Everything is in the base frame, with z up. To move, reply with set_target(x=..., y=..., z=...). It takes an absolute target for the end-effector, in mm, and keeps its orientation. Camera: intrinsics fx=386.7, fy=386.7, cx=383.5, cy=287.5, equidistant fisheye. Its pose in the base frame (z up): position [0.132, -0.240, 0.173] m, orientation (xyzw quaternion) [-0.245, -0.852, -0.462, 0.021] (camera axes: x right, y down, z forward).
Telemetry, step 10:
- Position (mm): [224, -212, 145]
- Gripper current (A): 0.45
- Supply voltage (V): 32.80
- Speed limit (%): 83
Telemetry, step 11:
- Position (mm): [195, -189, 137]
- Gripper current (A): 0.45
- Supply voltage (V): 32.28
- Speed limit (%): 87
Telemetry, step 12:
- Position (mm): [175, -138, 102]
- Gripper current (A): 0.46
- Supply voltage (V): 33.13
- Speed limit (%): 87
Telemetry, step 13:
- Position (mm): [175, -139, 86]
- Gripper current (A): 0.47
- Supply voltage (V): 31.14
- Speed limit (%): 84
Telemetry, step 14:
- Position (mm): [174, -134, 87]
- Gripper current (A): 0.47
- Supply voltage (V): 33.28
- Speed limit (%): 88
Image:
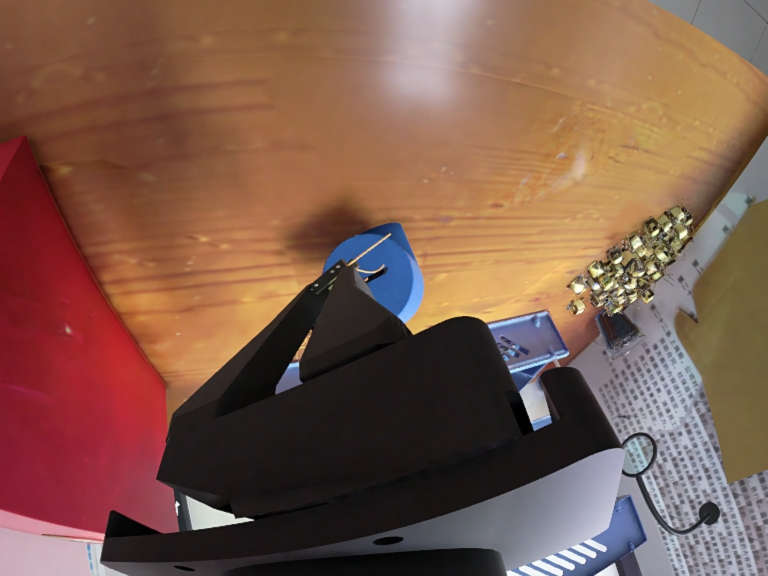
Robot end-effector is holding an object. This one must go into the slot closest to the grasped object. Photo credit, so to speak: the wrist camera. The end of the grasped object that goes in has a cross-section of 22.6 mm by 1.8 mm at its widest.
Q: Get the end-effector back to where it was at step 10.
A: set_target(x=224, y=-212, z=145)
